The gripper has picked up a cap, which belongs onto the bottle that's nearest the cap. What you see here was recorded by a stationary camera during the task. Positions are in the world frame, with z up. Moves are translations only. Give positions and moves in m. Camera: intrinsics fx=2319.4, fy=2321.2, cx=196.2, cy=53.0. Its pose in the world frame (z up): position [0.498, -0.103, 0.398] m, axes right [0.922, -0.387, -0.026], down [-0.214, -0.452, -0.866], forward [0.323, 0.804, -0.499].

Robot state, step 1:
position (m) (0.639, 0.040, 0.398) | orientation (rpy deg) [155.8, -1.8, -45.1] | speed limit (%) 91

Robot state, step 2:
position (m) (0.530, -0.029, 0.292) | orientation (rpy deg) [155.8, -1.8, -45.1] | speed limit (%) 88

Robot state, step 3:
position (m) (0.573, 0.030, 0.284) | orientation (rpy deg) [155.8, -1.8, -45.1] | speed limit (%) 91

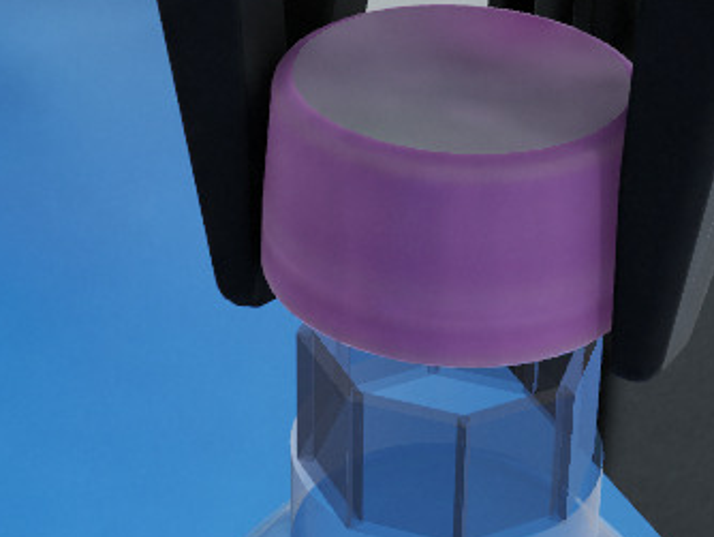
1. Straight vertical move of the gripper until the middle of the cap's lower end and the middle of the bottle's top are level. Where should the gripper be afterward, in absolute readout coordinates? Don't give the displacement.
(0.573, 0.030, 0.278)
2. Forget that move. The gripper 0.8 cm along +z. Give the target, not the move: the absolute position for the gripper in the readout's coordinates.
(0.573, 0.030, 0.292)
